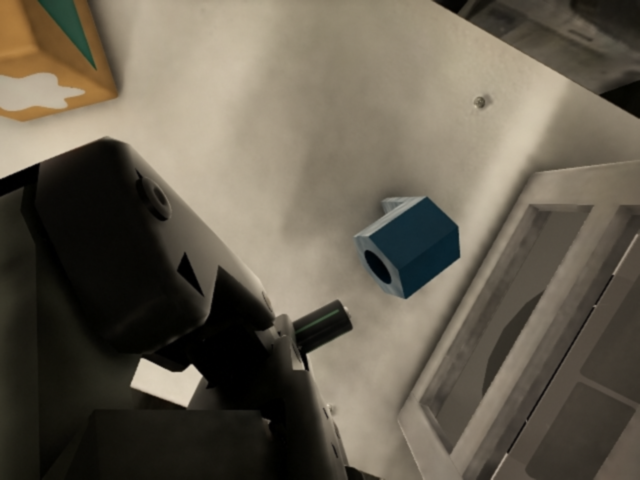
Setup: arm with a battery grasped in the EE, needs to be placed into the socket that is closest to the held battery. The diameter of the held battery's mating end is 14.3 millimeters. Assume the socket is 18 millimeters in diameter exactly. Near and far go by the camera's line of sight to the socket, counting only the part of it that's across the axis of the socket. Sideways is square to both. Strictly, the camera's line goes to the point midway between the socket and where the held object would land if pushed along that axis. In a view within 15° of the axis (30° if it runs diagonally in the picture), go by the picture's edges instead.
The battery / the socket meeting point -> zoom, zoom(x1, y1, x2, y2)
zoom(250, 240, 440, 430)
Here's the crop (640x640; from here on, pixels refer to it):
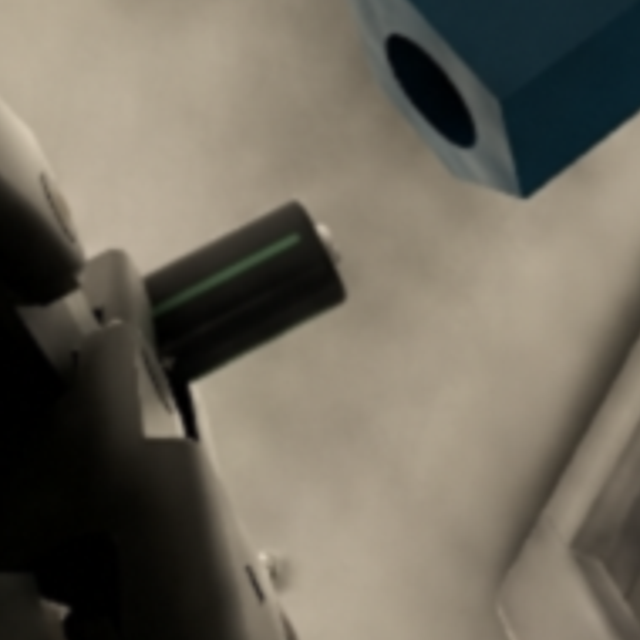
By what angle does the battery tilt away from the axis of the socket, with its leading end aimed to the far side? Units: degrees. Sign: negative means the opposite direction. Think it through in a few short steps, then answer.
If it were straight, the battery would be seen about 80° from end-on
It's seen about 87° from end-on
Its tail end leans 87 - 80 = 7° to the far side, so its leading end points to the near side
=> -7
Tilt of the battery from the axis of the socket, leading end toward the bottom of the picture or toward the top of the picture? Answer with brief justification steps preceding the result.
Leading end at [332, 241]
20 mm back along its center line: [188, 315]
If it were straight, that would be at [201, 339]
The difference has a component of 26.4 px toward the top of the picture
At about 8.42 px/mm, that's 26.4 / 8.42 = 3.1 mm
Its tail end leans asin(3.1 / 20) = 9° that way, so its leading end points toward the bottom of the picture
=> down
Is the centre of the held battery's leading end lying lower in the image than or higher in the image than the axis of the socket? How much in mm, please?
lower, 8.0 mm
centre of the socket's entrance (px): [429, 91]
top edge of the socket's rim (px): [387, 36]
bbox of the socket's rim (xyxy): [385, 33, 476, 148]
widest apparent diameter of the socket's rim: 140 px
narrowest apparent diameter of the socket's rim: 45 px
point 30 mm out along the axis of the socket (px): [243, 225]
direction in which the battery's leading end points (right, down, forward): [0.90, -0.44, 0.07]
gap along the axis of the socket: 22.1 mm
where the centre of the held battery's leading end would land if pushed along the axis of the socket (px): [467, 141]
